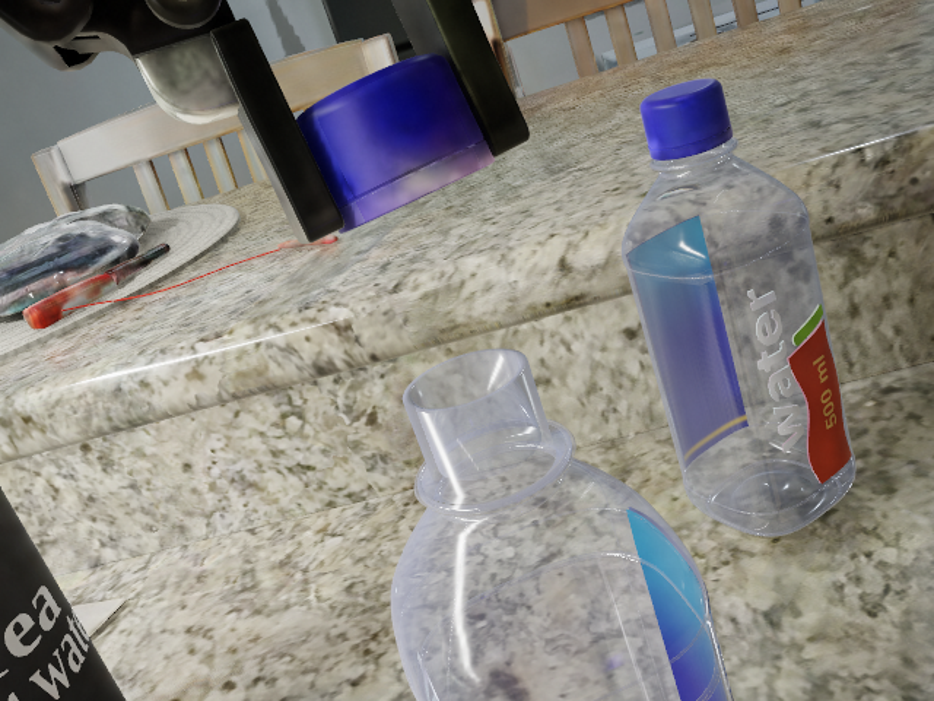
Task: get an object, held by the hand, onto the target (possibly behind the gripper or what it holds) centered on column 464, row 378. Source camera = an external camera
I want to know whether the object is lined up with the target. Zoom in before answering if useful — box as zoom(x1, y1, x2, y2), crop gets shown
zoom(190, 0, 700, 510)
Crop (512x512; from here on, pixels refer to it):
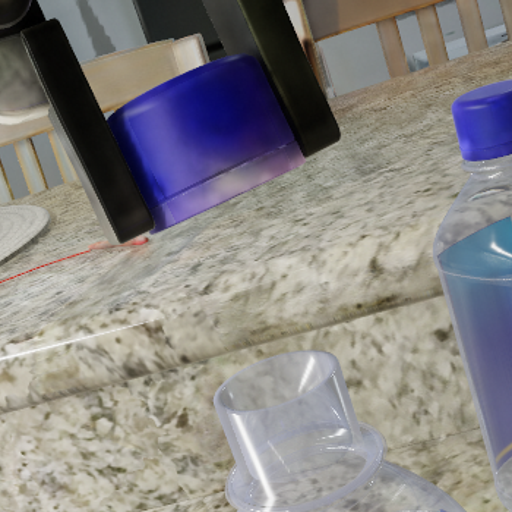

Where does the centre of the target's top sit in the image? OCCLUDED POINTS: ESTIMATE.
(275, 380)

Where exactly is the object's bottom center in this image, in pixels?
(228, 198)

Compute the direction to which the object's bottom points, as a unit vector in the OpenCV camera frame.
[0.42, 0.89, 0.18]

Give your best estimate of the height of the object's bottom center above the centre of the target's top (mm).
35.5 mm

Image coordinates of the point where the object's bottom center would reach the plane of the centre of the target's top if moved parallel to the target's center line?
(288, 372)

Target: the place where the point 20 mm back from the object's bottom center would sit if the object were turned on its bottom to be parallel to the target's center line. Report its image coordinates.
(190, 89)

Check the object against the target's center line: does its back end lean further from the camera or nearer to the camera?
Further

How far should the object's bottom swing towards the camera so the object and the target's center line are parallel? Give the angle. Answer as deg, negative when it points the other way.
-11

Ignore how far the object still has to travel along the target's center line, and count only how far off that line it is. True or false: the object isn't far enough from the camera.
False

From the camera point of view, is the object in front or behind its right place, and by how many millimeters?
Behind, 1.7 mm
